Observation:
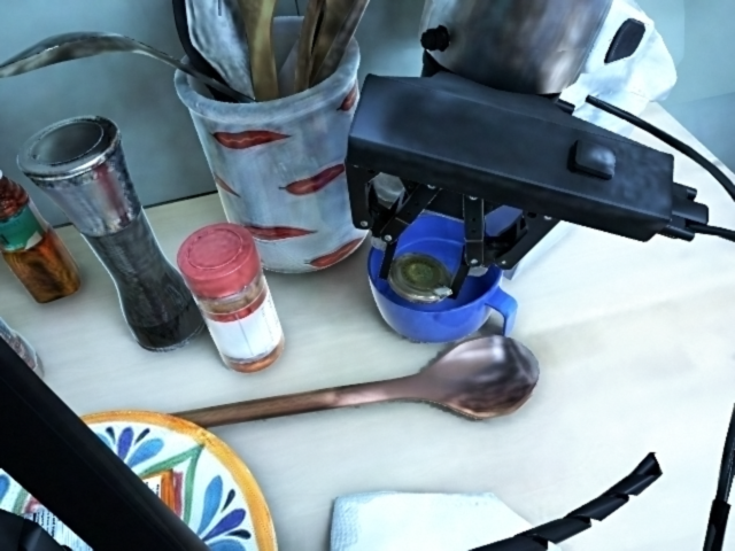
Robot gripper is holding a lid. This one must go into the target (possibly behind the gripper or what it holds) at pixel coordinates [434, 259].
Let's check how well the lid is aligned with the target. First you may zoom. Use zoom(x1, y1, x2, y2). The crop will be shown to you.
zoom(240, 200, 560, 520)
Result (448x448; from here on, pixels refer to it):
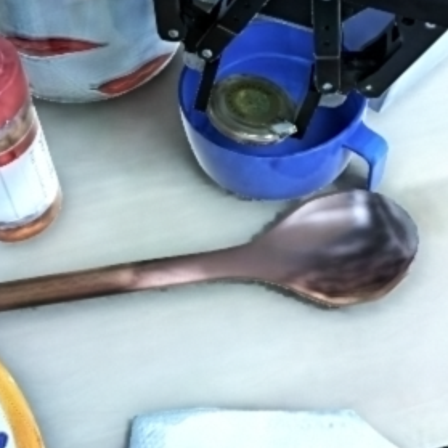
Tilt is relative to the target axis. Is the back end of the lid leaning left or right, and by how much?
Right, 14°
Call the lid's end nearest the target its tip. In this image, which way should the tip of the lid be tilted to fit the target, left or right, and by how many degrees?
Right, 14 degrees
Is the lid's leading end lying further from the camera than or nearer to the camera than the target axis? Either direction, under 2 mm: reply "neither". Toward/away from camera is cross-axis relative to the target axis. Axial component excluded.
nearer
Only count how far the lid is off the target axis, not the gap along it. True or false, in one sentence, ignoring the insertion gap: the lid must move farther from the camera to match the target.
True, it must move farther from the camera.
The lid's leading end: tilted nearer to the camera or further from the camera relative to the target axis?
nearer
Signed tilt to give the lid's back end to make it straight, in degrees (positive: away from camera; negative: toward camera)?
-4°
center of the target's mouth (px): [272, 83]
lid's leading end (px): [250, 111]
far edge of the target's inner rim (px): [269, 21]
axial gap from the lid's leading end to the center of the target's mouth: 14 mm
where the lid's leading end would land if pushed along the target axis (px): [251, 129]
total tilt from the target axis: 15 degrees
